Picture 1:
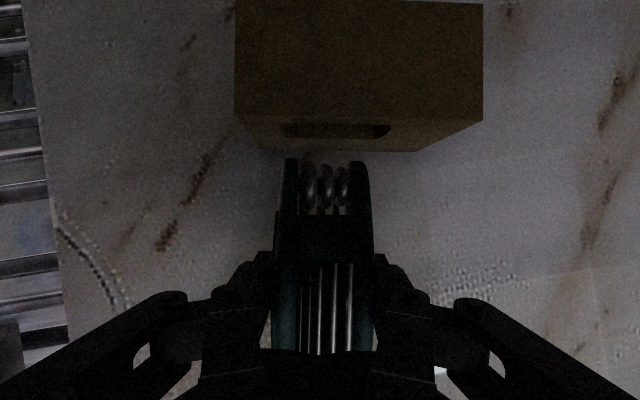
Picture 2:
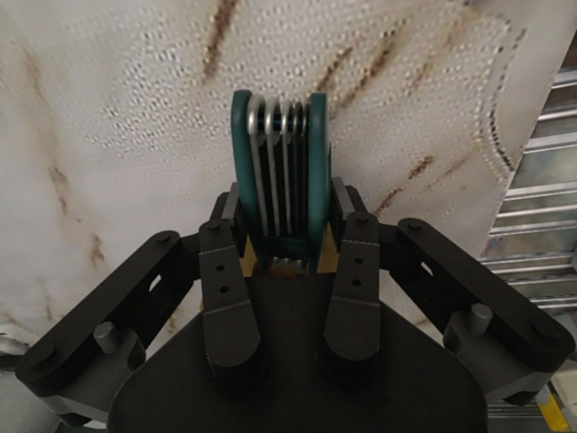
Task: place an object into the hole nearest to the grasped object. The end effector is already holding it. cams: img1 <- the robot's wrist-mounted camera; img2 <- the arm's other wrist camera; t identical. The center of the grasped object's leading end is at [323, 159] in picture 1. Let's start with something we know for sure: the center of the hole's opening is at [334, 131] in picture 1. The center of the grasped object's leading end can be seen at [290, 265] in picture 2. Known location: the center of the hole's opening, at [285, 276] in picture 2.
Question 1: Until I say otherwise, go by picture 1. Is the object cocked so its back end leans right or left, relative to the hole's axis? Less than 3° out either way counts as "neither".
neither
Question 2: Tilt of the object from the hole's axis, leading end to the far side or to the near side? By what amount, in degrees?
far side, 1°
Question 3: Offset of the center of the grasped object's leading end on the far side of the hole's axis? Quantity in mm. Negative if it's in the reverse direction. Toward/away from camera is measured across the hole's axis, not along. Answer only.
0.3
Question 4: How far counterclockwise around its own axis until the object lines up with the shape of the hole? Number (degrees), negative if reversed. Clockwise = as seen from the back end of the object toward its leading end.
8
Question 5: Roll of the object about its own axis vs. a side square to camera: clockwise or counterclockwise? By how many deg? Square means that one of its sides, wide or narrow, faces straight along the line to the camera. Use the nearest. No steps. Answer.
clockwise, 12°
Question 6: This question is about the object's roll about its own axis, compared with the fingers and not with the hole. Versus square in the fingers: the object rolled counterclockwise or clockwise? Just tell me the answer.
clockwise
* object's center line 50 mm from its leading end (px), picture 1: [321, 277]
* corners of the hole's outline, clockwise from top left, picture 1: [278, 122], [396, 124], [379, 139], [282, 137]
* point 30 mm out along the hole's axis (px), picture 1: [333, 202]
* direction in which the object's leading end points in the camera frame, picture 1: [0.02, -1.00, 0.03]
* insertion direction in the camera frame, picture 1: [0.01, -1.00, 0.02]
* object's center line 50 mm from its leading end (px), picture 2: [287, 210]
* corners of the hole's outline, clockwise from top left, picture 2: [253, 258], [318, 258], [320, 296], [248, 296]
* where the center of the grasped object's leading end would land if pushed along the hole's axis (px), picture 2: [291, 275]
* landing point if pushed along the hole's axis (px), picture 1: [324, 132]
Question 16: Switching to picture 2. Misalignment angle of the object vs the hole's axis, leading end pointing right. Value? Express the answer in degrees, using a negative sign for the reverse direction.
-1
